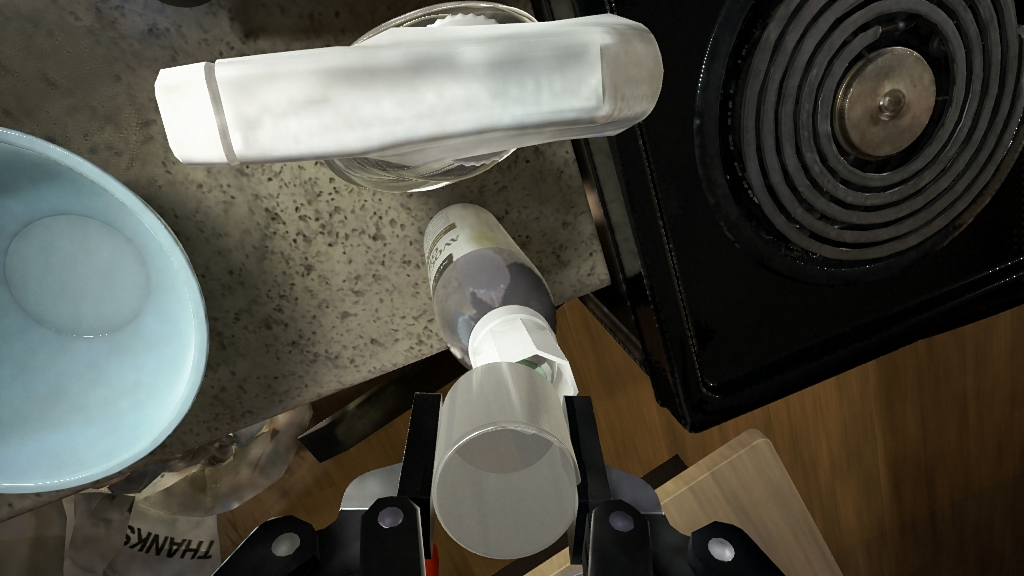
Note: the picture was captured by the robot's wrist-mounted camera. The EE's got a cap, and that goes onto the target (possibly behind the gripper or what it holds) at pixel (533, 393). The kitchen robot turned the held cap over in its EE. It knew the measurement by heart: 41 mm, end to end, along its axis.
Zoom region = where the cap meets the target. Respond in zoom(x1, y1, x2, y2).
zoom(410, 236, 750, 576)
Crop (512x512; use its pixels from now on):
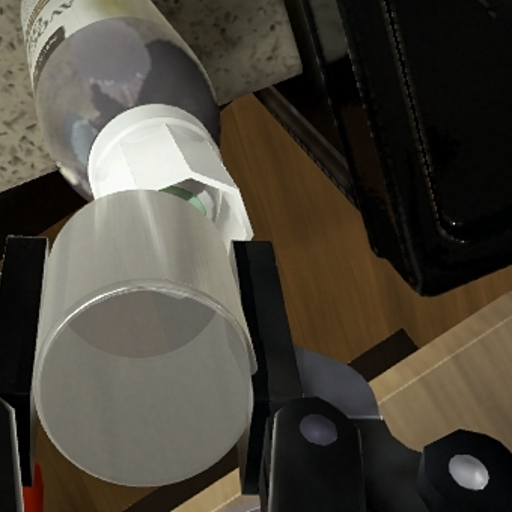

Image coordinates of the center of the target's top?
(185, 237)

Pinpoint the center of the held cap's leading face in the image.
(139, 277)

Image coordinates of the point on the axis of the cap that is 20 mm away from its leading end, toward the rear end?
(141, 324)

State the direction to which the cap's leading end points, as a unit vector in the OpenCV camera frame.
[-0.04, -0.18, 0.98]

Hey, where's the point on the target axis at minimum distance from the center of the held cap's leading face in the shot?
(200, 270)

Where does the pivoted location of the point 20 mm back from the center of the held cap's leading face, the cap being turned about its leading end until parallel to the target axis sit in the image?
(158, 338)

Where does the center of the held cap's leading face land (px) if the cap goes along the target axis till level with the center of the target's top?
(128, 243)

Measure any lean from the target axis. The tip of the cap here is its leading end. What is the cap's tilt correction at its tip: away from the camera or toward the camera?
The tip needs 10° toward the camera.

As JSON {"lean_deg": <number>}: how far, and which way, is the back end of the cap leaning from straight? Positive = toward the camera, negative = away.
{"lean_deg": 10}

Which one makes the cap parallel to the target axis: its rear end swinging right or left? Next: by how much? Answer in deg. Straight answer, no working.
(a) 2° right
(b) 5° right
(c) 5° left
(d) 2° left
b

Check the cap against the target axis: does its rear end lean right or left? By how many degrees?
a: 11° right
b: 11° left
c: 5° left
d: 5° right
c

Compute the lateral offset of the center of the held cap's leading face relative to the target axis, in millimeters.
12.2 mm
